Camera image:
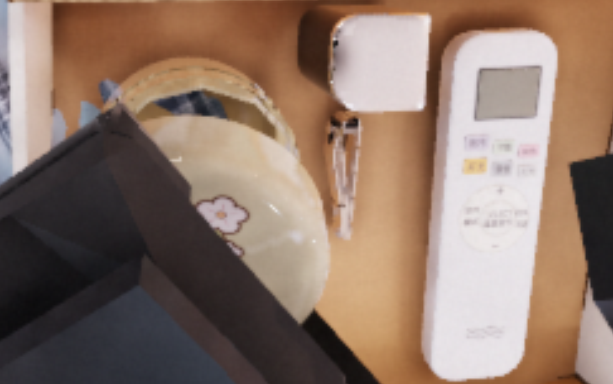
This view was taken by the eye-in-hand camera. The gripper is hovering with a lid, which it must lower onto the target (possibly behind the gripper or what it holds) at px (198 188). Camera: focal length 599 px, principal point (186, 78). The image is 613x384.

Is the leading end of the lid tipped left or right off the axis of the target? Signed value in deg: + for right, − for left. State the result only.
14

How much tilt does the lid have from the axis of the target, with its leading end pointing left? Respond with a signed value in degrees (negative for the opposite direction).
-14

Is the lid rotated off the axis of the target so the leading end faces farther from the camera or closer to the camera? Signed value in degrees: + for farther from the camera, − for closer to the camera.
-12

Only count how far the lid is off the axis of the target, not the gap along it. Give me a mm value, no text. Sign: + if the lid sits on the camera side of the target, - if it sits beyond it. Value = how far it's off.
-2.6

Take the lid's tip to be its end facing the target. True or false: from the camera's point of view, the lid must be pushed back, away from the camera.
False

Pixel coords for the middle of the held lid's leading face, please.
(194, 225)

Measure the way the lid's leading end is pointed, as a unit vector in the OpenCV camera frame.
[0.10, -0.45, 0.89]

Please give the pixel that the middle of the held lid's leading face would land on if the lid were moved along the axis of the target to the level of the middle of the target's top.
(189, 198)
